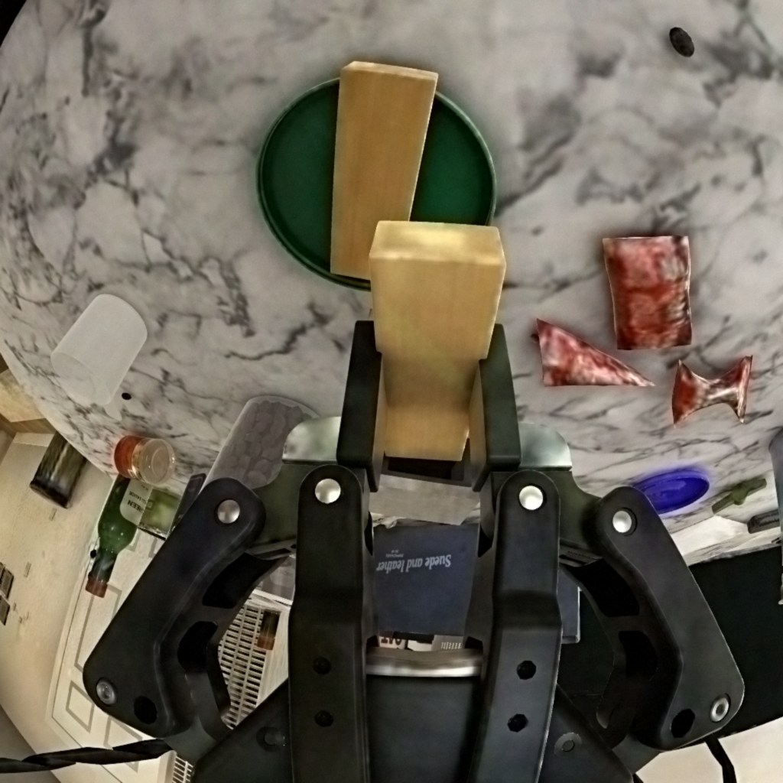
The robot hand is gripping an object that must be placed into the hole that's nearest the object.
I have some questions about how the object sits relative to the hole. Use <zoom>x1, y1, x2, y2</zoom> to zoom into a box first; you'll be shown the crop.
<zoom>270, 170, 650, 550</zoom>
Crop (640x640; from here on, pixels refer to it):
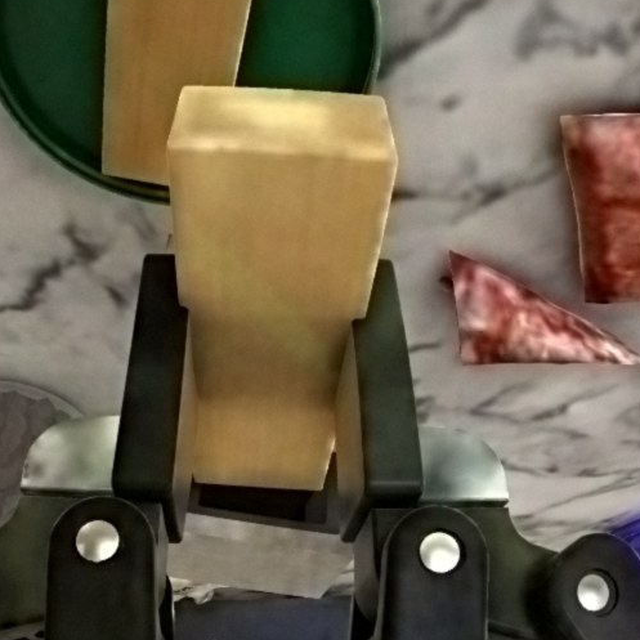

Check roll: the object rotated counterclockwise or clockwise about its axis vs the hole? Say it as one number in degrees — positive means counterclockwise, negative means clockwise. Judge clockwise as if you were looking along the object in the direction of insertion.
+2.2

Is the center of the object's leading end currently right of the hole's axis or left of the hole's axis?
Left

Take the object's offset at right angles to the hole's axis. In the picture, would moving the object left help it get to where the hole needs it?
No

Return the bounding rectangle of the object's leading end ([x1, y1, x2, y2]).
[193, 421, 322, 492]

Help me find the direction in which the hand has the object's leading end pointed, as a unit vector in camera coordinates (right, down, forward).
[0.03, 0.61, 0.80]

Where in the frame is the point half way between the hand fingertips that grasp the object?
[268, 298]

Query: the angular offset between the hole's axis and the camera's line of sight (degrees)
28.7°

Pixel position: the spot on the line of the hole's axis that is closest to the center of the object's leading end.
[270, 471]

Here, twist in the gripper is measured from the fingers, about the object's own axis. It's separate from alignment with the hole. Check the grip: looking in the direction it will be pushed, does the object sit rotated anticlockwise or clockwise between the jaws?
It sits rotated clockwise between the jaws.

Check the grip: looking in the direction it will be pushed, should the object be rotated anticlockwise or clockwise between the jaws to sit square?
It should be rotated anticlockwise between the jaws.

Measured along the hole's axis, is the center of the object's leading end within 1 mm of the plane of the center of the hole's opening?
No

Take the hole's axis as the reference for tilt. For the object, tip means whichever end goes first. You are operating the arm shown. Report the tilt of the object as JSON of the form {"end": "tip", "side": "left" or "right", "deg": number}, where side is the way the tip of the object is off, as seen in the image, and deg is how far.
{"end": "tip", "side": "right", "deg": 6.8}

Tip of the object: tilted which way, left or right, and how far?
6.8° to the right

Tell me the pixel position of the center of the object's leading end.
[260, 456]

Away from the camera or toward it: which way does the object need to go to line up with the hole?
toward

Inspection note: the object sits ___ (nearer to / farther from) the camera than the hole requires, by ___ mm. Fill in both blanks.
Farther from, 3 mm

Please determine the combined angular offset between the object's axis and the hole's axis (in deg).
6.9°
